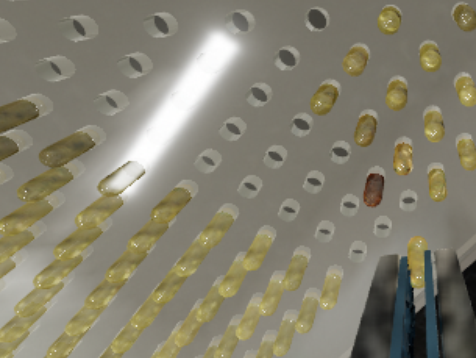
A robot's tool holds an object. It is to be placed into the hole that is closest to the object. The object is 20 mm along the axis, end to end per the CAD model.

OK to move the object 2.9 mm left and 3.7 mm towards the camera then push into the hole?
Not yet. That move goes the wrong way. Move the object 2.9 mm left and 3.7 mm away from the camera. Then guide it straight in.

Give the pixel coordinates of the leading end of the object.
[417, 239]

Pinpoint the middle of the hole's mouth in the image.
[408, 204]

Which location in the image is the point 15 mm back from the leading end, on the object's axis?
[418, 273]

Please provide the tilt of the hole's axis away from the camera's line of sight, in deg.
32.4 degrees

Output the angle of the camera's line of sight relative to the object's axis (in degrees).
38.1 degrees

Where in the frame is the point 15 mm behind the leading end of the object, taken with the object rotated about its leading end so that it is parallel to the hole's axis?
[418, 273]

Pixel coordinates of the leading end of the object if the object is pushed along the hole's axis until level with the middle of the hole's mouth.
[416, 195]
